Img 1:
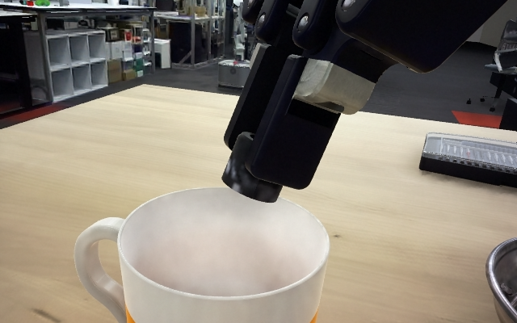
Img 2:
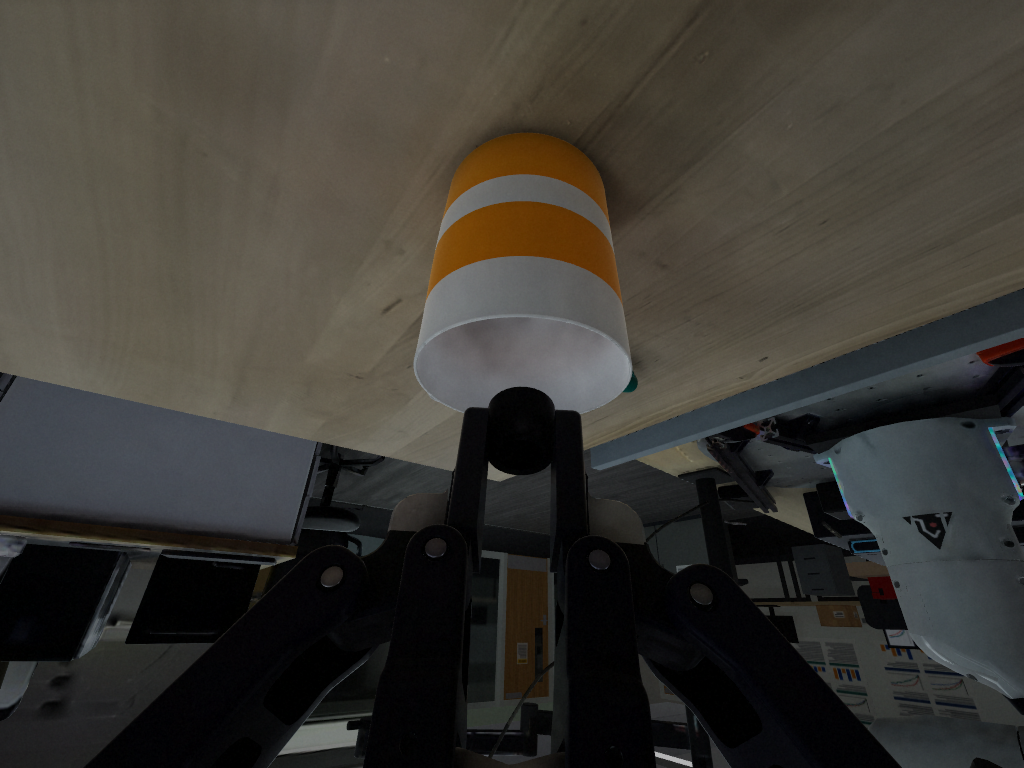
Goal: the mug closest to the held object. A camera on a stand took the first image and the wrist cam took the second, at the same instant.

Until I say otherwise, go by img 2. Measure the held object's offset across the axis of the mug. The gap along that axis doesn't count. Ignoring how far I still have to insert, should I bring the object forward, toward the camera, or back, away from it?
I should bring it back.
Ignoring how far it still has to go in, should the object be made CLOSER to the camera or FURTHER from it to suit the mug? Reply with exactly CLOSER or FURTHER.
FURTHER
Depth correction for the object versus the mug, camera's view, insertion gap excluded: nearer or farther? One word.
farther
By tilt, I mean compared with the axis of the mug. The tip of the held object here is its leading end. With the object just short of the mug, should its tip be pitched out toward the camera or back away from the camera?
Out toward the camera
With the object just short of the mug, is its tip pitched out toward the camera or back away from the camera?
Back away from the camera
